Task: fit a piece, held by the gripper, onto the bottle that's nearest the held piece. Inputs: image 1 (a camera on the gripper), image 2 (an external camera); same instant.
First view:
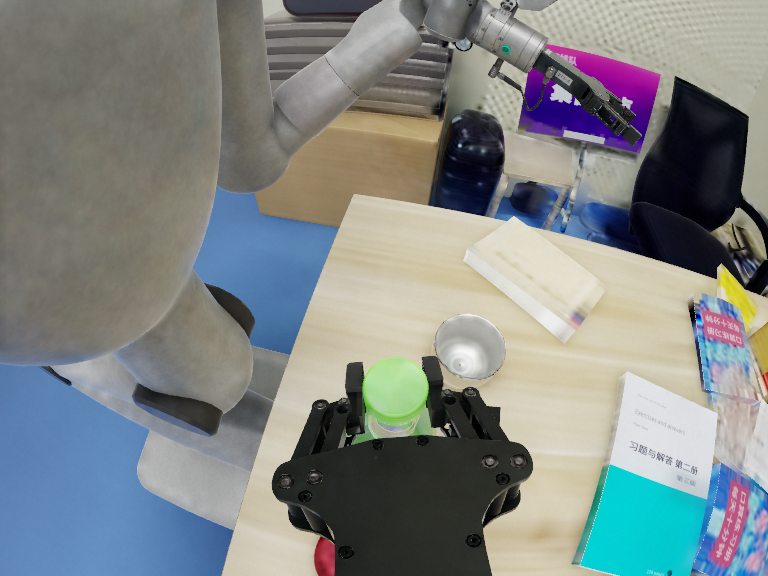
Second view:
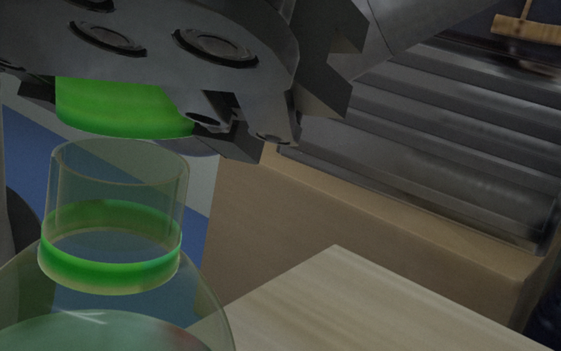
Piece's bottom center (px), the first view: (395, 396)
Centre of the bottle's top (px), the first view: (395, 410)
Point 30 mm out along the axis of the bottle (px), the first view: (400, 391)
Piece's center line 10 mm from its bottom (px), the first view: (394, 390)
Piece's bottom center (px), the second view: (141, 115)
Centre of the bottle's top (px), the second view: (123, 159)
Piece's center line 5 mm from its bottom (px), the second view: (142, 89)
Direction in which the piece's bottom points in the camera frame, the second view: [-0.11, 0.93, 0.35]
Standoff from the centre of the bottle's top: 7.6 mm
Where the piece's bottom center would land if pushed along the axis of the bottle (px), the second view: (136, 153)
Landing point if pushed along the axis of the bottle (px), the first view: (394, 401)
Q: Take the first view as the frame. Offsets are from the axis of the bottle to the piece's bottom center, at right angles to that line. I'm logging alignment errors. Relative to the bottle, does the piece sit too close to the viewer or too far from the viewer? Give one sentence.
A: It sits too far from the viewer.
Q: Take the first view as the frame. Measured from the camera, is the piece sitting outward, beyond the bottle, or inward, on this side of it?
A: Outward
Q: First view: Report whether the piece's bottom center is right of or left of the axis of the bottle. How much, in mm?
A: 1.8 mm left
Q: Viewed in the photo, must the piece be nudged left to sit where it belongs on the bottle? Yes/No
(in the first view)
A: No
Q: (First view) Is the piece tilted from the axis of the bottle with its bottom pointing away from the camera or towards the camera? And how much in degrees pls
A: 3° away
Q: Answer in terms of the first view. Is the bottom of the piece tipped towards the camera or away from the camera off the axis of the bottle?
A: Away
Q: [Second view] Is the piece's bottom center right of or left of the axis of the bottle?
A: Right
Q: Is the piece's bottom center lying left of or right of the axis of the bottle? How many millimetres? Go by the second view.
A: 2.4 mm right
